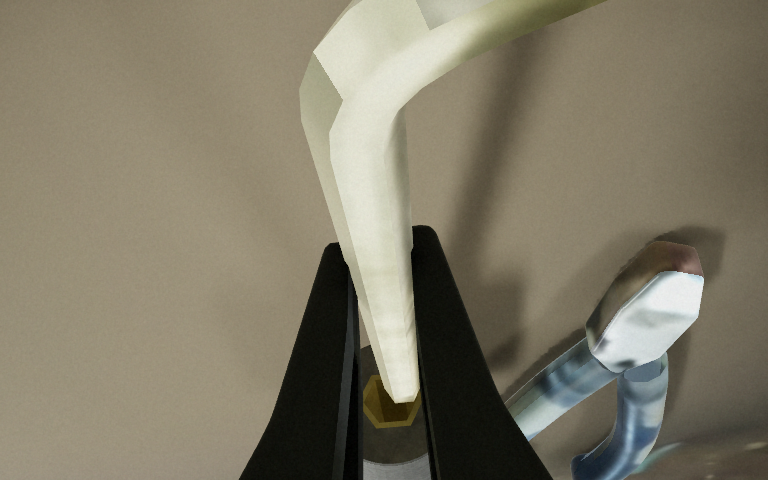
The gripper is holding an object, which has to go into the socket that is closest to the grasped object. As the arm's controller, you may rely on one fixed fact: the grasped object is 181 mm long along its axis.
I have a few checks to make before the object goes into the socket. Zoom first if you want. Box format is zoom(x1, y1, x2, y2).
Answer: zoom(340, 270, 500, 430)
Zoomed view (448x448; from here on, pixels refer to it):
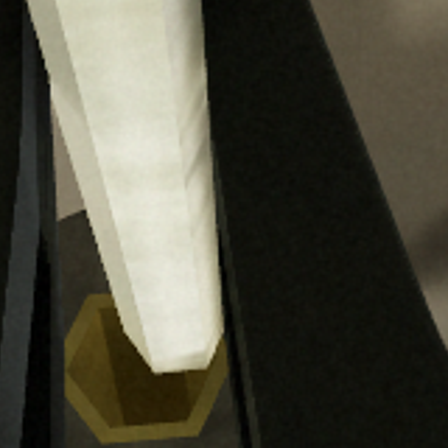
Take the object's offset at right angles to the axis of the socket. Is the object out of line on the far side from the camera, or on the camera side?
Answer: On the far side from the camera, 2.1 mm.
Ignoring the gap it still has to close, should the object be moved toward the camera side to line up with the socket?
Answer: Yes
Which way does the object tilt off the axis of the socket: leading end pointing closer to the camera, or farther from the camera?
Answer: Farther
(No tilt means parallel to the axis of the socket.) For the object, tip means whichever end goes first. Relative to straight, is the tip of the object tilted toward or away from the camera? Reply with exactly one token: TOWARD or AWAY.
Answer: AWAY
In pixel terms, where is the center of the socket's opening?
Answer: [142, 363]
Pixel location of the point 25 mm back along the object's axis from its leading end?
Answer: [167, 274]
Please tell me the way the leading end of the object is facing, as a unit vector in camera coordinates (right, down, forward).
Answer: [0.05, 0.32, 0.95]
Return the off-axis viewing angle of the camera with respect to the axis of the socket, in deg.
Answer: 24
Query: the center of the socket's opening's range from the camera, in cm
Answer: 23.1 cm
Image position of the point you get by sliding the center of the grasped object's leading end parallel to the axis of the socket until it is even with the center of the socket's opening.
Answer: [178, 335]
